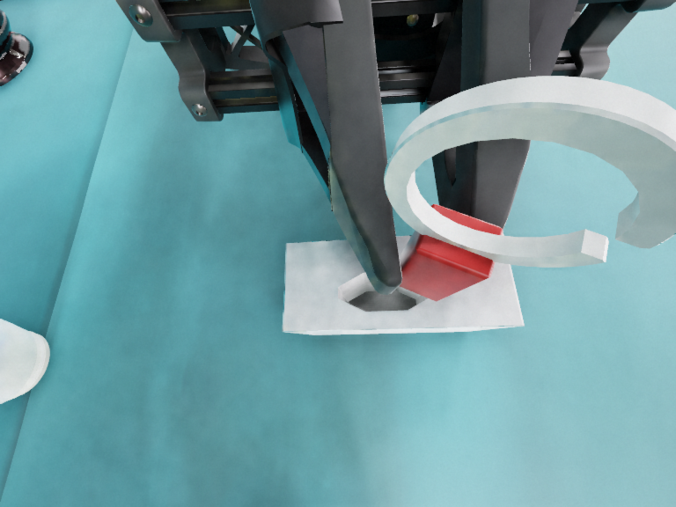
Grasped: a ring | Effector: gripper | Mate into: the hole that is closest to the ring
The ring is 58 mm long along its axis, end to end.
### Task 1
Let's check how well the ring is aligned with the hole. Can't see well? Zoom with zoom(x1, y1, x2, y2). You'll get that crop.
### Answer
zoom(280, 30, 660, 410)
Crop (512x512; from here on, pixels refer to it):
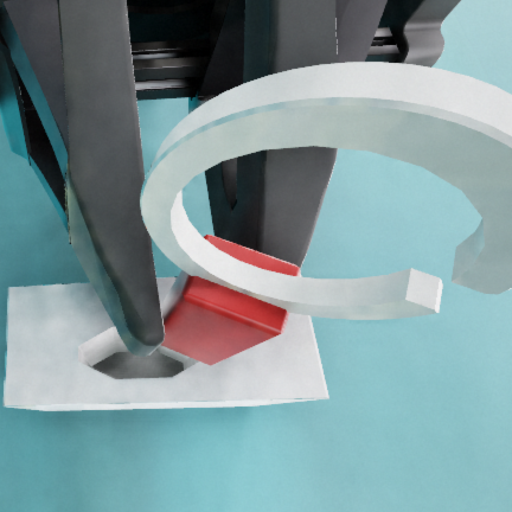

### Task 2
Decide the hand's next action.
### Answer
Swing the ring's rear end 5 deg left, pivoting on its lower end. Move the ring 10 mm left and 3 mm down in the image. Then slide it straight in.

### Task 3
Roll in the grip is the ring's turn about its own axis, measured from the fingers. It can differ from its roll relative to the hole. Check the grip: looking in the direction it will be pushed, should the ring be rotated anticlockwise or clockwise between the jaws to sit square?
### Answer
It should be rotated anticlockwise between the jaws.
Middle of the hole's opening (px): [141, 351]
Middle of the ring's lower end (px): [188, 330]
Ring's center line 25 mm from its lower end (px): [233, 289]
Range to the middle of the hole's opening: 8.5 cm
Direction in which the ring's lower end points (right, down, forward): [0.03, 0.31, 0.95]

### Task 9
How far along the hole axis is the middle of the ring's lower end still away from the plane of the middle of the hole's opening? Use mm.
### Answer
Unclear from nearly end-on: probably 0 to 11 mm. A side view would help.
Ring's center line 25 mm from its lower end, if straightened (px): [217, 290]
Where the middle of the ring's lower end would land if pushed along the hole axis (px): [183, 338]
